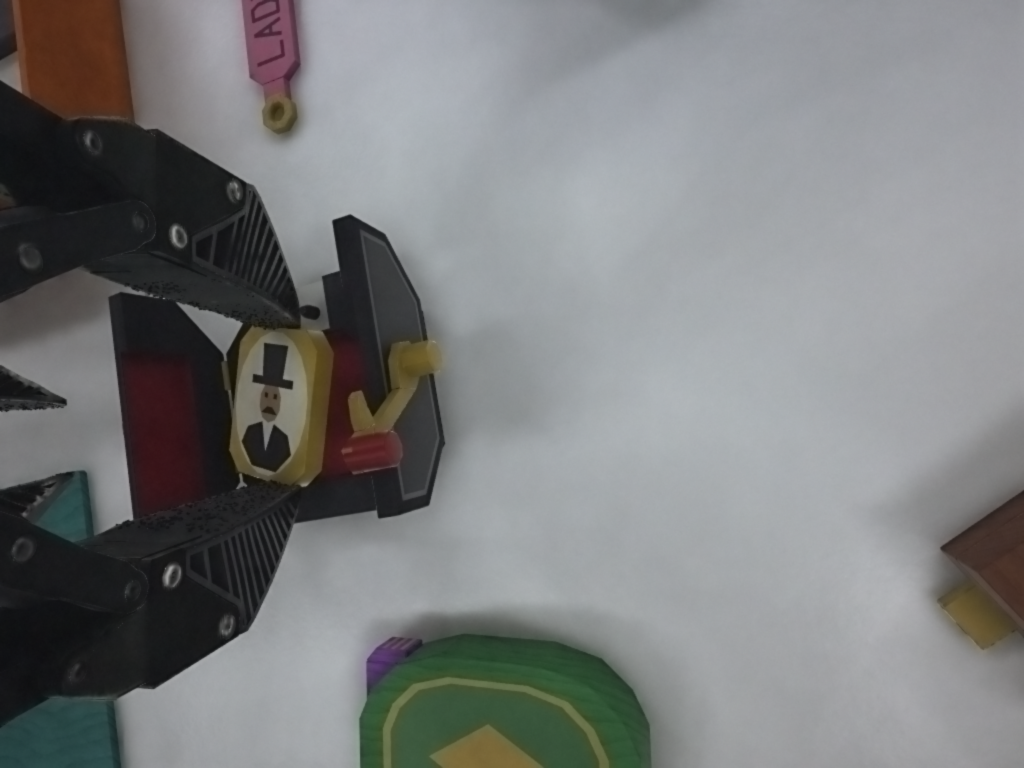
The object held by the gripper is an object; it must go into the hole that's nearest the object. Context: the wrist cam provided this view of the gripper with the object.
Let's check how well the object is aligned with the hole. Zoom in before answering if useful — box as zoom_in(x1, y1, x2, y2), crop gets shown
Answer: zoom_in(210, 200, 550, 540)
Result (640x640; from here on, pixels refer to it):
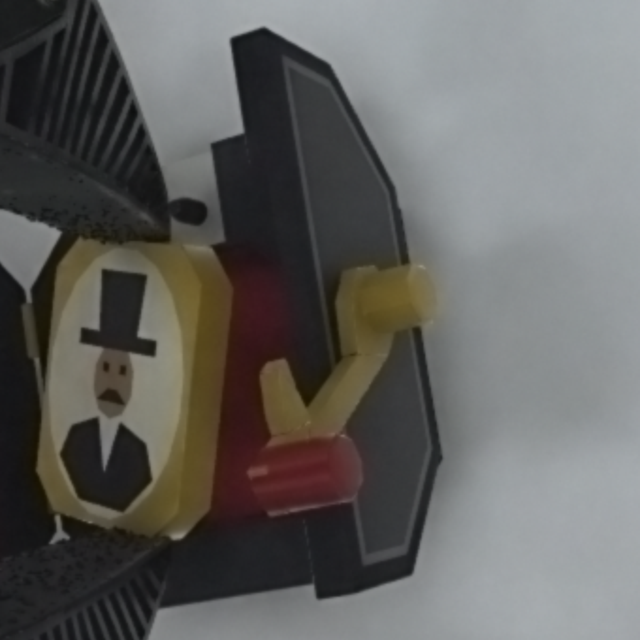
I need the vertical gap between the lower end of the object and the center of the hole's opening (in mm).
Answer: 18.9 mm
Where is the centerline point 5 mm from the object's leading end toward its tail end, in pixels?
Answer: (123, 383)
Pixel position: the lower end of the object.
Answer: (148, 383)
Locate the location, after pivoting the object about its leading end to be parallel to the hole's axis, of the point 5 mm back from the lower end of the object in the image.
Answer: (128, 382)
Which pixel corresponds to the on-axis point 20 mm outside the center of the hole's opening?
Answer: (135, 390)
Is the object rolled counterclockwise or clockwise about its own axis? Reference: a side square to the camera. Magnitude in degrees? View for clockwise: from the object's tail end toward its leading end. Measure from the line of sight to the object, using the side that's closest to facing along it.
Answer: Clockwise, 7°
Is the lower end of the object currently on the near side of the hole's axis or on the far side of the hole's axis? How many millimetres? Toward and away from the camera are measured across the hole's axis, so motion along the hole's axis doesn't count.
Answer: Near side, 1.7 mm
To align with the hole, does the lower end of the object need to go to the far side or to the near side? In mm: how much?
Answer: Far side, 1.7 mm
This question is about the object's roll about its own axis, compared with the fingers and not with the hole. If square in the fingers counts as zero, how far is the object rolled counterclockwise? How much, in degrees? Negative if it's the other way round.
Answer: -8
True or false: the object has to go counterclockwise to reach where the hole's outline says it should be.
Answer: True.
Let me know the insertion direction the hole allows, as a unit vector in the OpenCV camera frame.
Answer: [0.32, 0.04, 0.94]
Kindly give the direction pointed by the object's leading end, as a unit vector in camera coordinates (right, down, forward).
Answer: [0.54, 0.03, 0.84]
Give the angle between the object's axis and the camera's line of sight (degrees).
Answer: 53°
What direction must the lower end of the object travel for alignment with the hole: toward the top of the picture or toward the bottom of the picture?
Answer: Down
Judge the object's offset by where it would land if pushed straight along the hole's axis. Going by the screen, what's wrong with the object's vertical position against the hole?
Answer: It's high
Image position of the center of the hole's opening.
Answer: (208, 391)
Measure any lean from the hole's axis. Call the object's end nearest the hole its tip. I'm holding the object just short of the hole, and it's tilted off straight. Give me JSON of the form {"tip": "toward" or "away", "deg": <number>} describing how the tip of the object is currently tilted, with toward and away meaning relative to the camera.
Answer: {"tip": "toward", "deg": 14}
